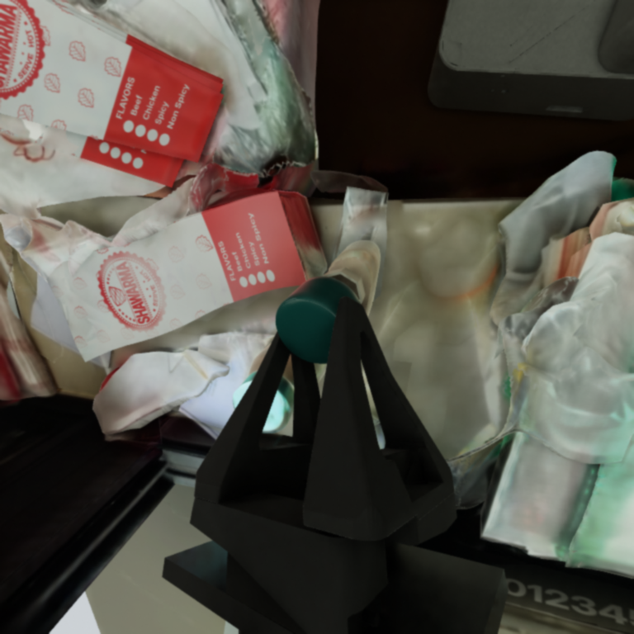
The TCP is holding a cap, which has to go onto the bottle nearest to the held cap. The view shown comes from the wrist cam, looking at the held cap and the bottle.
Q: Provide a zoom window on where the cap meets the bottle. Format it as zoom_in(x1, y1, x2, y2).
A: zoom_in(260, 230, 390, 360)
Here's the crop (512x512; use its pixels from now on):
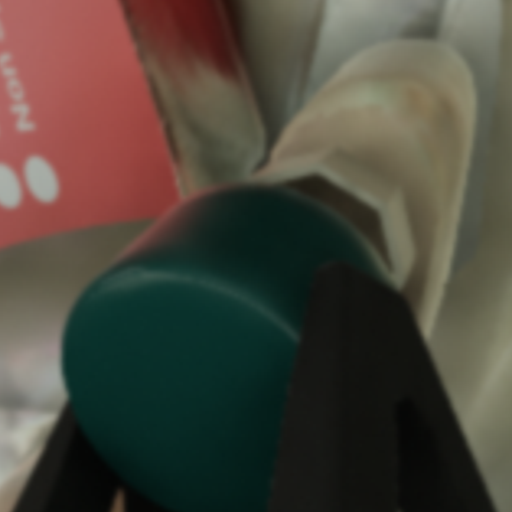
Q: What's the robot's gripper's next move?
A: Tilt the cap's tail end 10 degrees right and 14 degrees up in the image, pivoting on its leading end. Then slide it straight on.
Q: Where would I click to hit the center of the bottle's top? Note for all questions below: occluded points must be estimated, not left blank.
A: [303, 263]
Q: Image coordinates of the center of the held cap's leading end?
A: [267, 312]
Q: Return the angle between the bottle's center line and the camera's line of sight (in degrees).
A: 17
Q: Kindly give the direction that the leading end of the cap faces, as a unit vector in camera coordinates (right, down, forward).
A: [0.41, -0.50, 0.76]
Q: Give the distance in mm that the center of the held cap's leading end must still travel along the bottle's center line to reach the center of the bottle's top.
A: 26 mm
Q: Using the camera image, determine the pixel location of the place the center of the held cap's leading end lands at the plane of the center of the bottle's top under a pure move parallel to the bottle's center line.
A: [305, 265]
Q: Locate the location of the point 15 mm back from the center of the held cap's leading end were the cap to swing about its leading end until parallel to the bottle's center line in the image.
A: [239, 348]
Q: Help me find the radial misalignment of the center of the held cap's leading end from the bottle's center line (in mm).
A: 0
